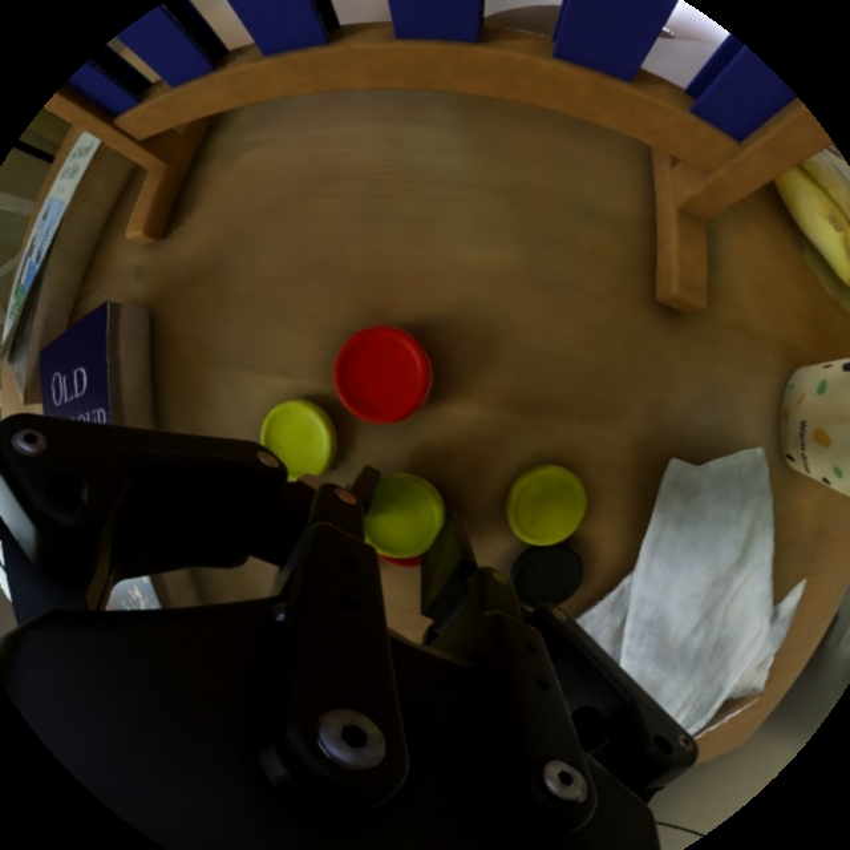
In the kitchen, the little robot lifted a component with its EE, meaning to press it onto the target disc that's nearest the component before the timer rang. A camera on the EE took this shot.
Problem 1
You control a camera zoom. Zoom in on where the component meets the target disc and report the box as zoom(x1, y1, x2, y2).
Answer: zoom(310, 380, 500, 570)
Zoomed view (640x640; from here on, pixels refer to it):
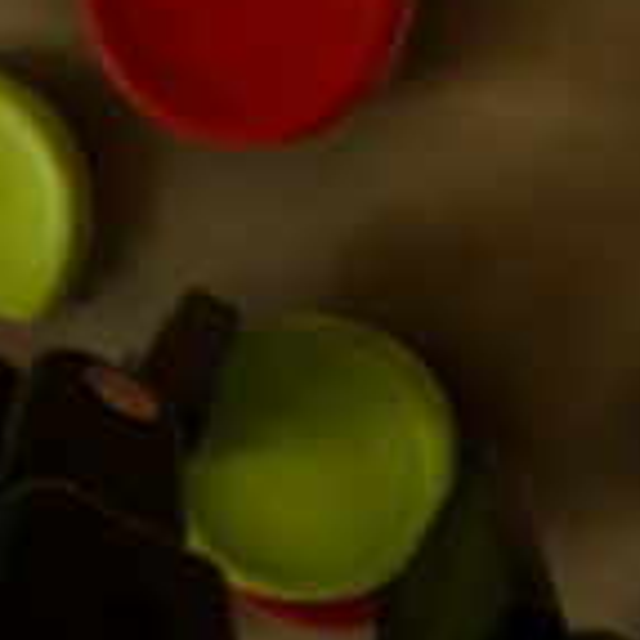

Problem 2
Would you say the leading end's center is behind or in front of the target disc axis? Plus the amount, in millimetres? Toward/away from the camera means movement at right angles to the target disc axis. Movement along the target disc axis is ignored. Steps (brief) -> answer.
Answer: Leading end at (309, 453), target disc at (327, 512)
Gap along the axis ≈ 2.5 mm
Pushed straight on, it lands at (312, 445)
Its miss has a component of 59.4 px toward the viewer
Scale that way ≈ 8.11 px/mm
Offset = 59.4 / 8.11 = 7.3 mm
=> in front, 7.3 mm

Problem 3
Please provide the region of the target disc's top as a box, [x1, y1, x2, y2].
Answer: [189, 380, 468, 633]

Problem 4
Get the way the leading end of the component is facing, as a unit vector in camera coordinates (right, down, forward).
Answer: [-0.04, -0.13, 0.99]

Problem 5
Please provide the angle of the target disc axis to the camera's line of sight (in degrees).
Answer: 25°
